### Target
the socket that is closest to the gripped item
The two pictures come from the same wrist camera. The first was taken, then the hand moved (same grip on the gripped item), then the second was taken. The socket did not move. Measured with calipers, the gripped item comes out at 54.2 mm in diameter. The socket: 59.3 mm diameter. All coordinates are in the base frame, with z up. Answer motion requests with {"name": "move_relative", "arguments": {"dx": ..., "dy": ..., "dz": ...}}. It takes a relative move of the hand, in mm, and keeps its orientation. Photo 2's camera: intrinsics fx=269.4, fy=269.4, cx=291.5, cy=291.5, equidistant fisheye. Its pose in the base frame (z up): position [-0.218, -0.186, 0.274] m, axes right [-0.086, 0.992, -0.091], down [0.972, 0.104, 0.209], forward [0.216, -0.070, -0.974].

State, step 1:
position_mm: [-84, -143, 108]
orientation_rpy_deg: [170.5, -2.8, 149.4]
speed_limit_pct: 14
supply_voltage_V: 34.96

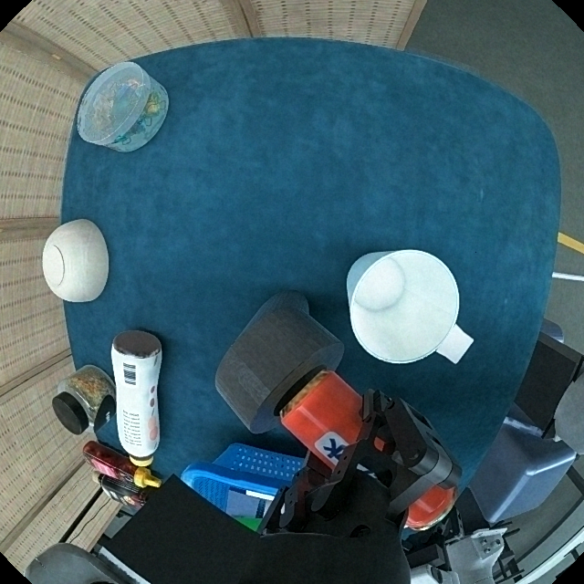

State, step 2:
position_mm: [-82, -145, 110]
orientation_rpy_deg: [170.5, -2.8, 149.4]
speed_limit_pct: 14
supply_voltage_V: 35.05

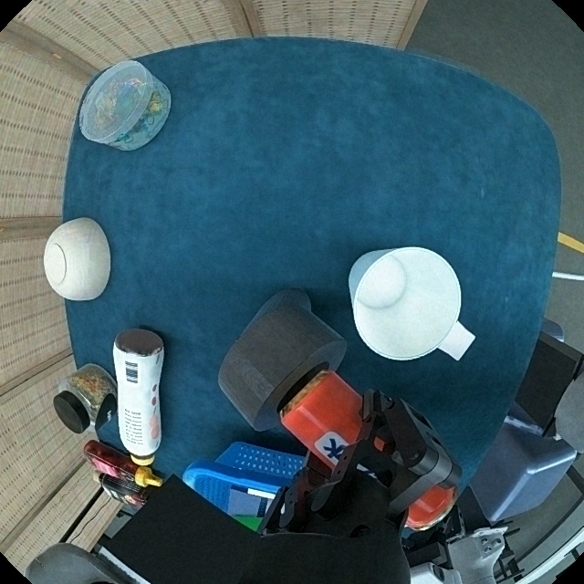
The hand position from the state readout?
[-82, -145, 110]
